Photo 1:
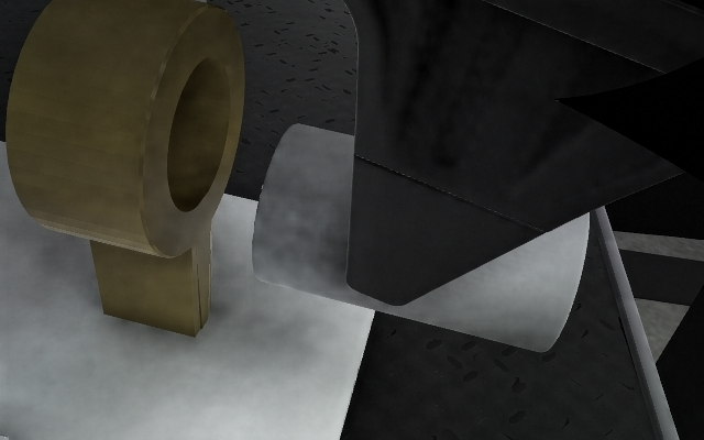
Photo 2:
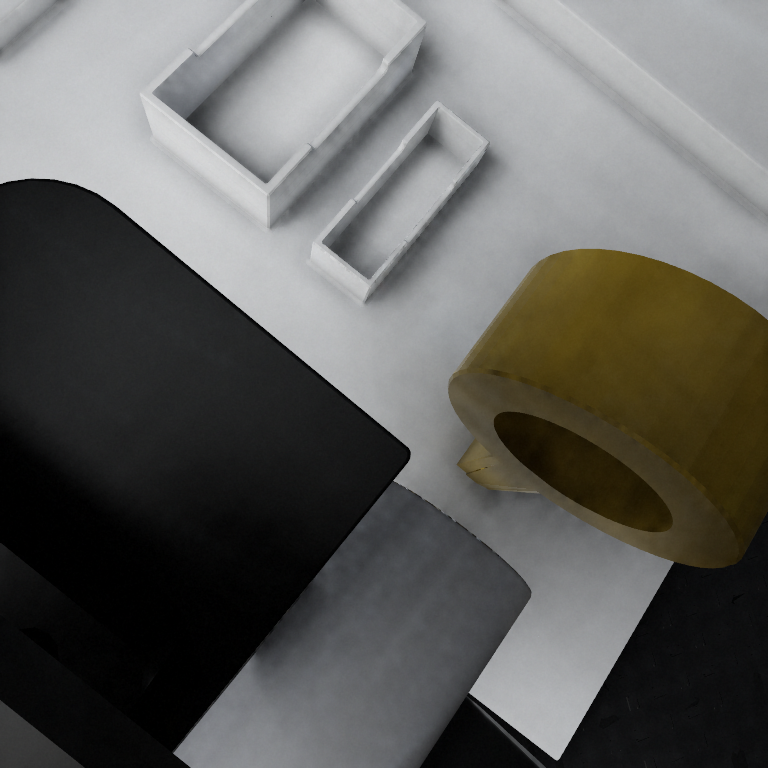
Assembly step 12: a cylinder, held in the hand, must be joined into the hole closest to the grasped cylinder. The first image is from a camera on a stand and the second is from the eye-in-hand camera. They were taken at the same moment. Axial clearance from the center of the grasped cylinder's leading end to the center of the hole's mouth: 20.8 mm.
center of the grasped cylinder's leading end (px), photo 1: (276, 201)
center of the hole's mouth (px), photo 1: (201, 135)
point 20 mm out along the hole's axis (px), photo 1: (290, 155)
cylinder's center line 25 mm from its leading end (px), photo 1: (395, 230)
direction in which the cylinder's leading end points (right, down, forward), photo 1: [-0.97, -0.23, 0.11]
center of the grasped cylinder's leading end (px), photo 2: (452, 531)
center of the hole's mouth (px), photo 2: (576, 472)
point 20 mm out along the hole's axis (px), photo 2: (513, 569)
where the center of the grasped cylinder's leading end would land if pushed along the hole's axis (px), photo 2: (517, 436)
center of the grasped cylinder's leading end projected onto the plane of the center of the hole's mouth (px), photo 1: (181, 179)

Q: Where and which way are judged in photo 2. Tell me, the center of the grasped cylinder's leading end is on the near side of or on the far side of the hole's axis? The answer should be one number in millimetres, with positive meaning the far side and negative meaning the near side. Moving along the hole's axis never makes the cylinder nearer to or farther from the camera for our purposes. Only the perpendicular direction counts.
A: +1.2

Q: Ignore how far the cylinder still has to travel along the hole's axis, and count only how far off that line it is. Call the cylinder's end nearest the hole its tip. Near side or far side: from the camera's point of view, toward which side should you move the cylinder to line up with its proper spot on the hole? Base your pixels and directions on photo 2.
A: Near side

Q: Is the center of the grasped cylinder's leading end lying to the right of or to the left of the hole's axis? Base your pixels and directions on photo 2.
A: left

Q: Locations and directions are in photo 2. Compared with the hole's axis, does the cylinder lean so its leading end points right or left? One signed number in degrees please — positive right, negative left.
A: +0.8
